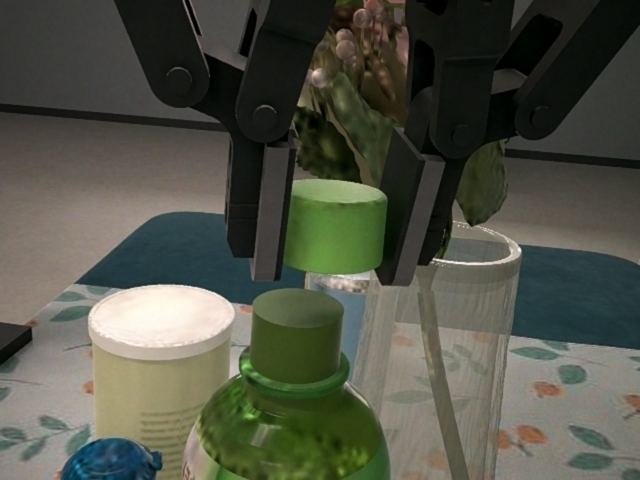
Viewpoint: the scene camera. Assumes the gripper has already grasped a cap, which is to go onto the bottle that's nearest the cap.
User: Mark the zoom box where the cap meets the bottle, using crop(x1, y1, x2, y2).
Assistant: crop(190, 120, 430, 360)
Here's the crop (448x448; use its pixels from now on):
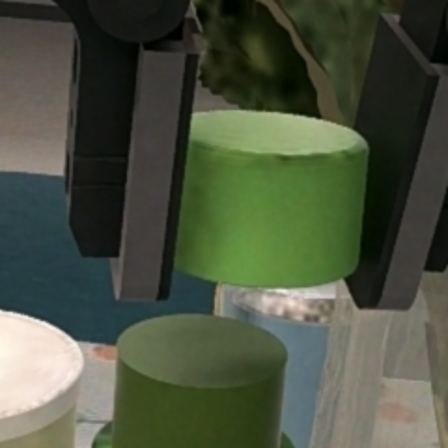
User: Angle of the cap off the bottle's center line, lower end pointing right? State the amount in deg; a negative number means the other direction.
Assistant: 0
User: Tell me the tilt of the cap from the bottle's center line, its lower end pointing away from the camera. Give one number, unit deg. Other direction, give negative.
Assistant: -1
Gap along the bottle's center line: 17.4 mm
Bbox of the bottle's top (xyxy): [116, 313, 288, 387]
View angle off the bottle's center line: 65 degrees
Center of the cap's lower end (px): (256, 253)
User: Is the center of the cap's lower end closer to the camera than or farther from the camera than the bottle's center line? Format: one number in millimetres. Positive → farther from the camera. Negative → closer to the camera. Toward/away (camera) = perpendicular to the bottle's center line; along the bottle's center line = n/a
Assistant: -3.8
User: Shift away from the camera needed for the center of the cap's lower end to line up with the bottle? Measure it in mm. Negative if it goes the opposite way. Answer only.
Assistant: +3.8
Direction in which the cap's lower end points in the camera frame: [-0.07, 0.95, 0.30]
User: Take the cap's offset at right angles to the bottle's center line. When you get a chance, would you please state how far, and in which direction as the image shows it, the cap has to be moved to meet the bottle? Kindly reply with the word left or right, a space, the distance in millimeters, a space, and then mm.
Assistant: left 6.8 mm
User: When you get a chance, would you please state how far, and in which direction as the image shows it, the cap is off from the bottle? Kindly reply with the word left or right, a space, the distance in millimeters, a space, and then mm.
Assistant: right 6.8 mm
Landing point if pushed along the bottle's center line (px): (247, 362)
